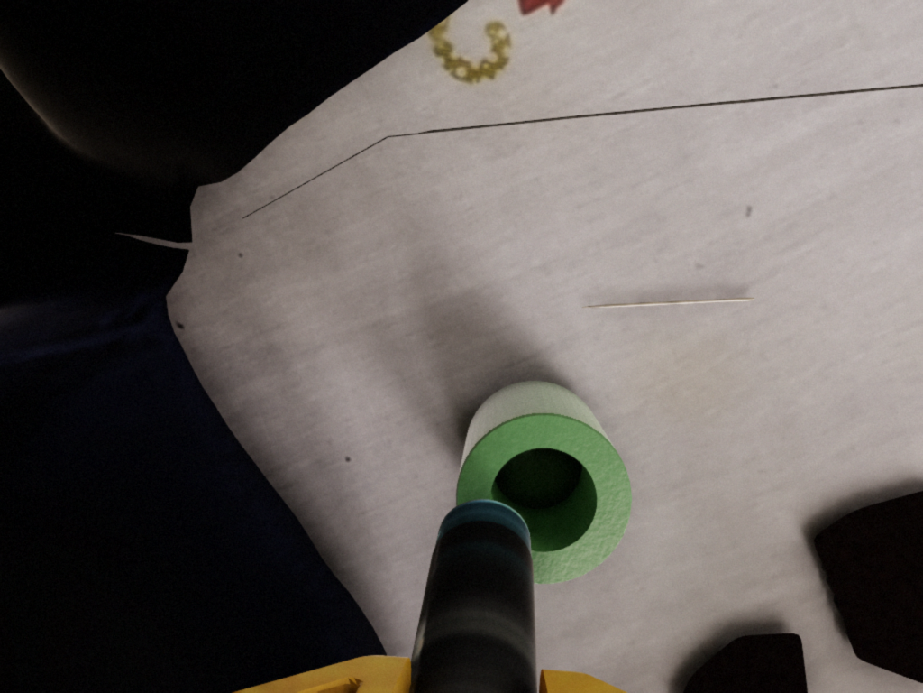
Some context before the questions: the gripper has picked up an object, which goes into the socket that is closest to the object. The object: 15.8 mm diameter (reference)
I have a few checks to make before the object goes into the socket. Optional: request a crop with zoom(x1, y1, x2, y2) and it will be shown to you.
zoom(320, 283, 730, 693)
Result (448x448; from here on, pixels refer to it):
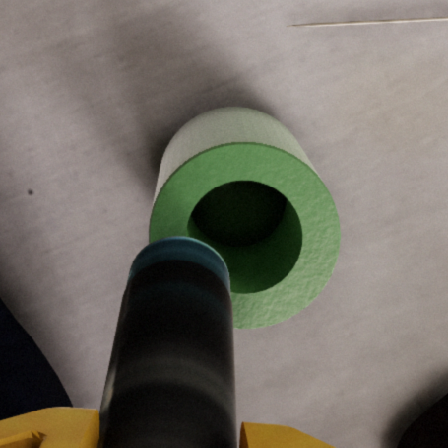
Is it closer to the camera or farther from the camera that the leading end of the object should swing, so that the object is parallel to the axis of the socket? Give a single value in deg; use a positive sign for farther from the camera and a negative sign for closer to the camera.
14.0
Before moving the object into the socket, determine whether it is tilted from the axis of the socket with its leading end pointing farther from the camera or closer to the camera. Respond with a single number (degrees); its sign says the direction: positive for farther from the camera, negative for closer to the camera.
-14.0
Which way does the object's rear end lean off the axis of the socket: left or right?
left
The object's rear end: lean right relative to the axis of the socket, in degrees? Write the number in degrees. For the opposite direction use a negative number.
-2.3
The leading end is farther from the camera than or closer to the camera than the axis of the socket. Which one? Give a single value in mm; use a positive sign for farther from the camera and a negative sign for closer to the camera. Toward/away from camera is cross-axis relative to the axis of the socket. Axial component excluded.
3.1
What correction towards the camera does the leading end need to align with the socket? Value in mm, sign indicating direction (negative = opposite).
3.1
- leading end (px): [179, 279]
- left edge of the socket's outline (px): [186, 240]
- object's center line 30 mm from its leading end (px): [167, 429]
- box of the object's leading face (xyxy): [128, 235, 230, 322]
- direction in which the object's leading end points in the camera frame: [0.07, -0.34, 0.94]
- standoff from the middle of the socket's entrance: 9.5 mm
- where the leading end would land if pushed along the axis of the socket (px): [180, 259]
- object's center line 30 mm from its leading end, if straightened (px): [173, 371]
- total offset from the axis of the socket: 10.6 mm
